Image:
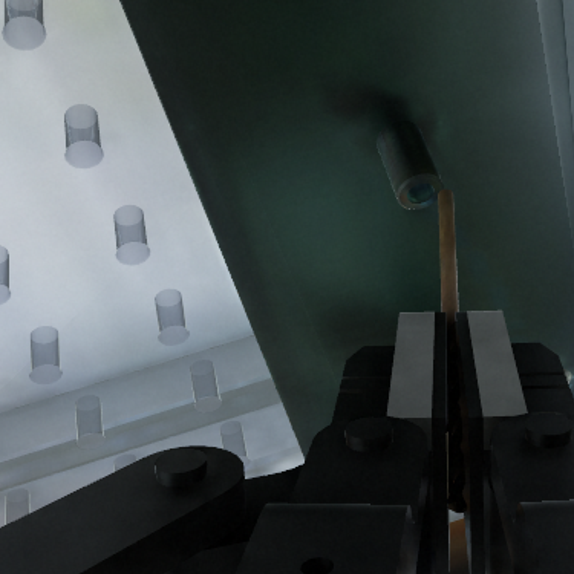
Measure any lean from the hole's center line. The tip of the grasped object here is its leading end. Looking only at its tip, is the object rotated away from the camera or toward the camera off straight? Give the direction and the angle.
Away from the camera, 9°
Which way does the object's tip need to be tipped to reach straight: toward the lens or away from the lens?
Toward the lens, by 9°.
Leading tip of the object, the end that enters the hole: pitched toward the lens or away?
Away
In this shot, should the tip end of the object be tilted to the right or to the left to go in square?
It should be tilted to the left.
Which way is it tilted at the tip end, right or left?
right
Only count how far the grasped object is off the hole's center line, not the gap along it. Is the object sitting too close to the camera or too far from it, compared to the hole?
Too far
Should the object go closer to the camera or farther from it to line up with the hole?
Closer
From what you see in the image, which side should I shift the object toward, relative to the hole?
The left
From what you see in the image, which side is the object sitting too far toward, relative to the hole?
The right
